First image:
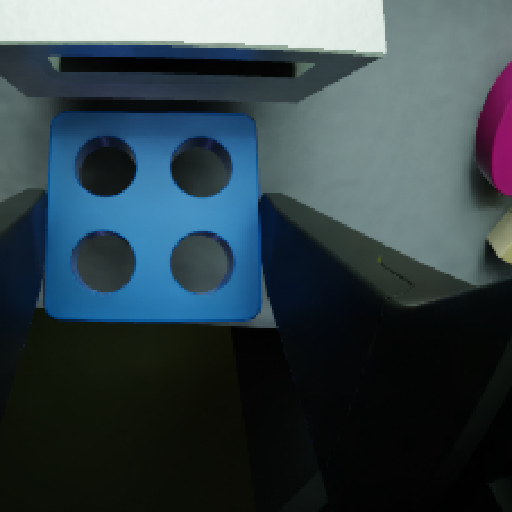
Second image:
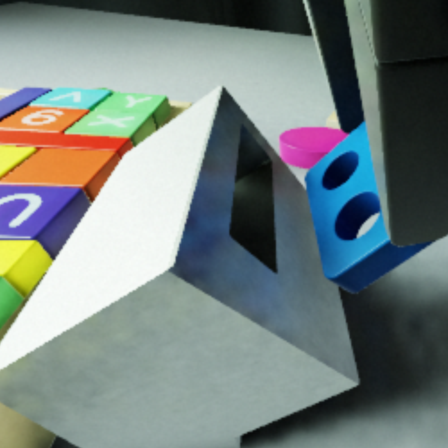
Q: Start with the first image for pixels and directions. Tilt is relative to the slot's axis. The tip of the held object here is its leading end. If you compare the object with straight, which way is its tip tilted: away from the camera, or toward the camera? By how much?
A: Away from the camera, 10 degrees
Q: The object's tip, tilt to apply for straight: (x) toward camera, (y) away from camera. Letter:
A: x
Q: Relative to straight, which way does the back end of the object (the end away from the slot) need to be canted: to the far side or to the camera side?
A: Far side
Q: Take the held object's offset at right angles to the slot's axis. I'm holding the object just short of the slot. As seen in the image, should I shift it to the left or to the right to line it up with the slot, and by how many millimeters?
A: To the right, 5.5 mm
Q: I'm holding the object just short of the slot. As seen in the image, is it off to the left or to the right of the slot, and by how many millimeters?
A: To the left, 5.5 mm
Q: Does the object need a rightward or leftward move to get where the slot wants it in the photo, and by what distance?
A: Rightward, 5.5 mm
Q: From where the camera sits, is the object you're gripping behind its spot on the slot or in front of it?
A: Behind
